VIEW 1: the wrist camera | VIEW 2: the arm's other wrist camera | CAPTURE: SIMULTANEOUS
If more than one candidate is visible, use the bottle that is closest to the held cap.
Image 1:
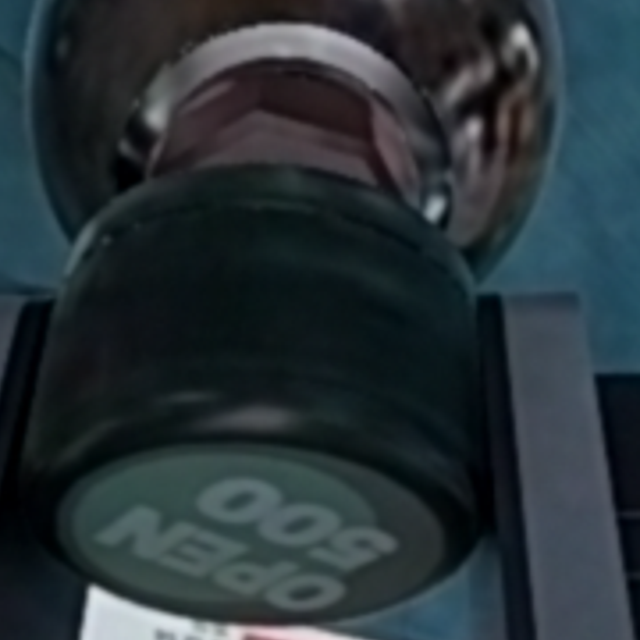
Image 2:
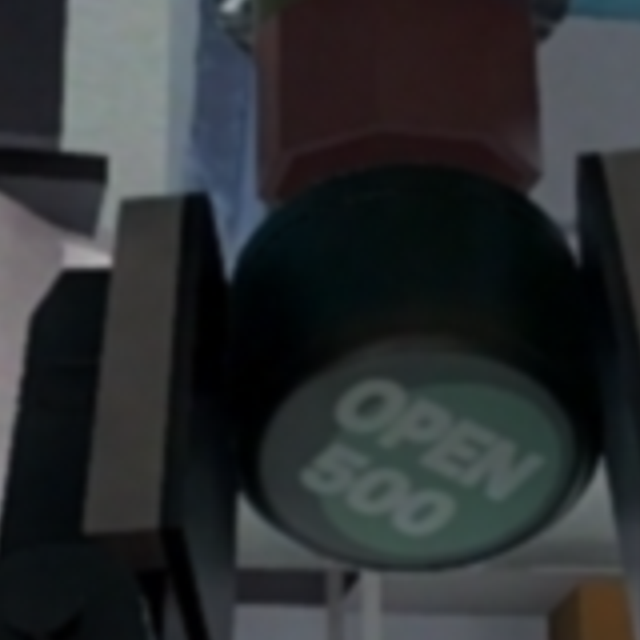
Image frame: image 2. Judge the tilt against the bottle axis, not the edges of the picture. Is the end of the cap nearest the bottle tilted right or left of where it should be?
left
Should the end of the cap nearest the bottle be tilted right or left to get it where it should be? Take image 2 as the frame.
right
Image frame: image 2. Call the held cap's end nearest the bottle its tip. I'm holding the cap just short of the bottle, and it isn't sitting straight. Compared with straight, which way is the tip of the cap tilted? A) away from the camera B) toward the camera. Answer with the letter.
A
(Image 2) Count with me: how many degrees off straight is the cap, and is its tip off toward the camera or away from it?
27 degrees, away from the camera.
